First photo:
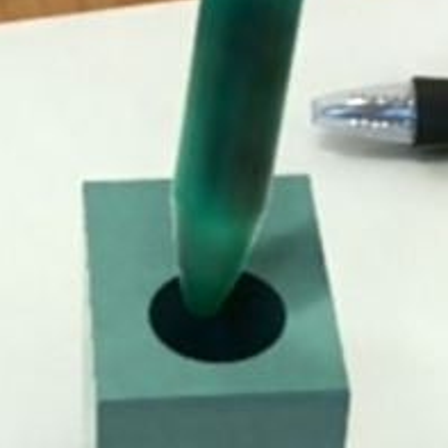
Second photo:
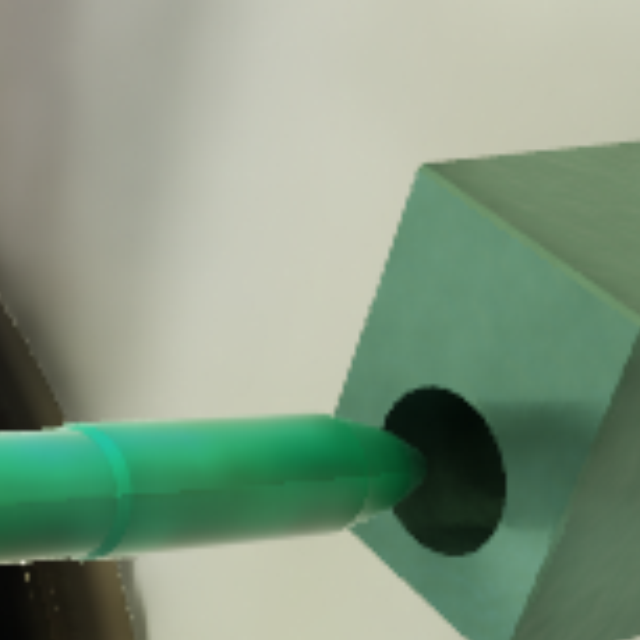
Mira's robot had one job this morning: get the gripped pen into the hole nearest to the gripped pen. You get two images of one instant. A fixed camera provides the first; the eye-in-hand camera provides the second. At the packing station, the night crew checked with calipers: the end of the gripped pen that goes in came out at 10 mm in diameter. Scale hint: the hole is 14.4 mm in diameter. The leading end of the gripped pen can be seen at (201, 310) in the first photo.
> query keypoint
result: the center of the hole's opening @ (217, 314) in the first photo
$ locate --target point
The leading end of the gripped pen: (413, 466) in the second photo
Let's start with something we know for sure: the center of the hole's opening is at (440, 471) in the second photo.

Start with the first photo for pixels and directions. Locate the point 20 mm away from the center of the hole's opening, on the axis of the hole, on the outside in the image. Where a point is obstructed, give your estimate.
(225, 165)
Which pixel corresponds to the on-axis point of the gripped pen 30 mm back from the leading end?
(243, 46)
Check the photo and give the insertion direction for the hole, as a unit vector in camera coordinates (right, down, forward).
[-0.07, 0.78, 0.62]
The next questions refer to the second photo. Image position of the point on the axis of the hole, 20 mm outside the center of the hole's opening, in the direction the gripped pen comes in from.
(255, 506)
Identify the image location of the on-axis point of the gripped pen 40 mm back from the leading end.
(96, 490)
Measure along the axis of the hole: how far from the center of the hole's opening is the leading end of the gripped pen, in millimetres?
1.2 mm
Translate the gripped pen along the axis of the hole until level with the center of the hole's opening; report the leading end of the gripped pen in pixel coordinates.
(423, 464)
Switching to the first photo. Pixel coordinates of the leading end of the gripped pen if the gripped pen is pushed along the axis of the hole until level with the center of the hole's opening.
(200, 318)
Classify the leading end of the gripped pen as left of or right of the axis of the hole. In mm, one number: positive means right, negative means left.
-1.7
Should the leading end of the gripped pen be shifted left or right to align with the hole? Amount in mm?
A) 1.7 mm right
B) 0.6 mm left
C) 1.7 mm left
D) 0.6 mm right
A
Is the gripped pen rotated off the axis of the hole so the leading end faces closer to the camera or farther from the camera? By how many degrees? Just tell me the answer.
closer, 13°
